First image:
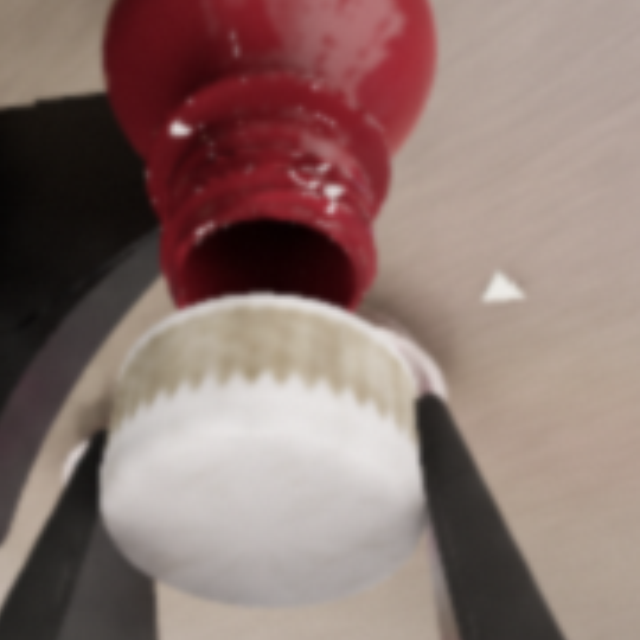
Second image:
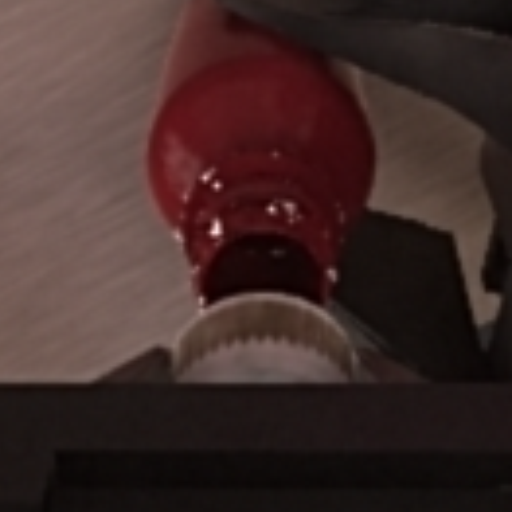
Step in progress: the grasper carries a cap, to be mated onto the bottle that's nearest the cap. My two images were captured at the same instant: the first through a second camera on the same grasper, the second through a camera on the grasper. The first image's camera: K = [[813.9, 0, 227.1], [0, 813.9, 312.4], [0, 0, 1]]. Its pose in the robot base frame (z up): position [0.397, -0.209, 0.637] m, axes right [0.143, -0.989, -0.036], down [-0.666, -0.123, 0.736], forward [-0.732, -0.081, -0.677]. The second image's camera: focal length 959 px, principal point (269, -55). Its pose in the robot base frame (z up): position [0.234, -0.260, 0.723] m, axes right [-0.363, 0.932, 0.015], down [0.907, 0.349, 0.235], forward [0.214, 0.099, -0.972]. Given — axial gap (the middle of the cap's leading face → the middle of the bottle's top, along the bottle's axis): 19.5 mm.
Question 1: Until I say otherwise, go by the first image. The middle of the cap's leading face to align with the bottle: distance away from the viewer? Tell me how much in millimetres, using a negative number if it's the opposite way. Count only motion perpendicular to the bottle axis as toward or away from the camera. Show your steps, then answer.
The first image: leading end at (265, 403), bottle at (266, 286)
The second image: leading end at (261, 368), bottle at (263, 284)
Let g be the gap along the axis, d the offset away from the first image's camera, and s the offset to the right in the first image
s ≈ 0.0 mm
In the first image it looks 12.0 mm out along the axis: 0.71 g + 0.7 d = 12.0
In the second image it looks 13.0 mm out along the axis: 0.55 g - 0.82 d - 0.17 s = 13.0
Solving: g = 19.6 mm, d = -2.7 mm
=> 2.7

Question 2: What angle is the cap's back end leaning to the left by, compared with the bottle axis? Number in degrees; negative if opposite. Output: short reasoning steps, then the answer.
Leading end at (265, 403)
10 mm back along its center line: (262, 484)
If it were straight, that would be at (265, 489)
The difference has a component of 2.9 px to the left
At about 10.69 px/mm, that's 2.9 / 10.69 = 0.3 mm
Its back end leans asin(0.3 / 10) = 2° that way, so its leading end points to the right
=> 2
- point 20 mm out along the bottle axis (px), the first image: (265, 423)
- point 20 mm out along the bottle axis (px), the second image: (264, 355)
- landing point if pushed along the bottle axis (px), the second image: (260, 297)
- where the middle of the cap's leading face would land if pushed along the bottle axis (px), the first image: (266, 270)

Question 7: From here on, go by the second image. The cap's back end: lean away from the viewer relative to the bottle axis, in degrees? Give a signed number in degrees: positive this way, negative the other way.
5
